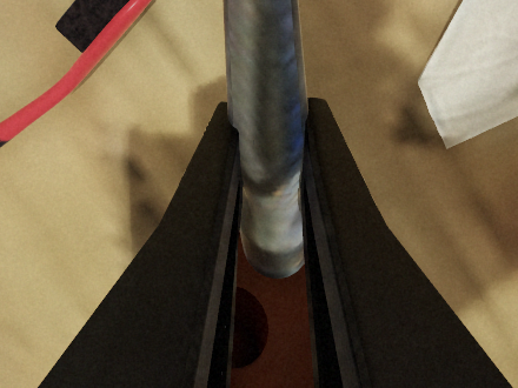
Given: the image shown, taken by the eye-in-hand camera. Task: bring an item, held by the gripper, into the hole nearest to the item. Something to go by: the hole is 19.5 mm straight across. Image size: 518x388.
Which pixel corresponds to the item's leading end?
[276, 240]
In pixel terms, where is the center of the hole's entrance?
[231, 323]
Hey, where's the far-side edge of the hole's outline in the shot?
[240, 287]
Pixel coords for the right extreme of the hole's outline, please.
[268, 337]
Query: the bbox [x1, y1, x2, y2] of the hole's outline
[193, 285, 268, 368]
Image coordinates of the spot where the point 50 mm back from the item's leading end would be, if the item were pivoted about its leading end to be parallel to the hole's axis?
[319, 65]
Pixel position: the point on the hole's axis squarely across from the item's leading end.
[248, 246]
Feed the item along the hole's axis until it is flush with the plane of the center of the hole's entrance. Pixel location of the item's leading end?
[257, 316]
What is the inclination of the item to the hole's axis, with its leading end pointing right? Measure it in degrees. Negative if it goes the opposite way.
10
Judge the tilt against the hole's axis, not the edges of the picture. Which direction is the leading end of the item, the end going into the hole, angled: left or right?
right
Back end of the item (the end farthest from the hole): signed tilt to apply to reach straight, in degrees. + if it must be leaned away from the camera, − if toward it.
16°
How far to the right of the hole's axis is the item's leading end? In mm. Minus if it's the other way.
6.3
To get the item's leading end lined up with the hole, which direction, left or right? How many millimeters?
left, 6.3 mm
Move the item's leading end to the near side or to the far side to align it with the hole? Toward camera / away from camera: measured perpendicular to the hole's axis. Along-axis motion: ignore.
near side
